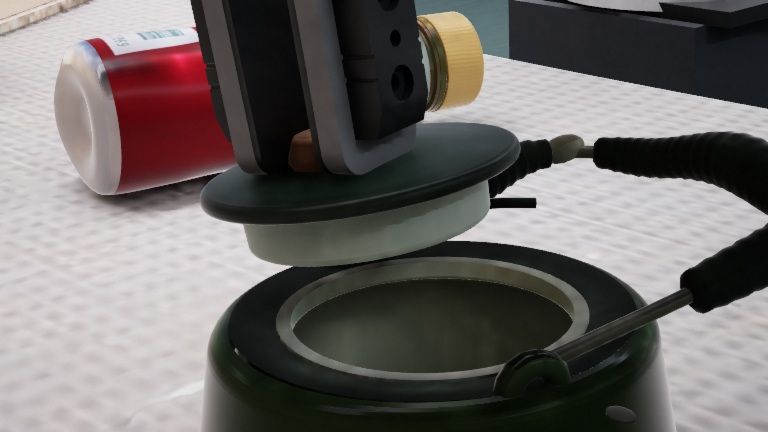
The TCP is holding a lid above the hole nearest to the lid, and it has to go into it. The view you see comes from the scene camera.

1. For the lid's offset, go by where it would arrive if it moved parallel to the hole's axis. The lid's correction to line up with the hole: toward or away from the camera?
Toward
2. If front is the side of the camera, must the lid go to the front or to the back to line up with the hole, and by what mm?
To the front, 8.5 mm.
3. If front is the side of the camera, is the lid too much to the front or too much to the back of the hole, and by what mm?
Too much to the back, 8.5 mm.
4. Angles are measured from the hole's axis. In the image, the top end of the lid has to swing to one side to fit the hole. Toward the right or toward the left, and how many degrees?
Toward the right, 7.3°
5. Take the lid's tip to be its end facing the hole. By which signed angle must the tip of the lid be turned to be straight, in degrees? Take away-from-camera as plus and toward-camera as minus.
+4.5°
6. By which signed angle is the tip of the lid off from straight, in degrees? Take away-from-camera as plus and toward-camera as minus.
-4.5°
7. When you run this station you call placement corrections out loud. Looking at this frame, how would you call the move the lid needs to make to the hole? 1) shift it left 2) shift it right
2
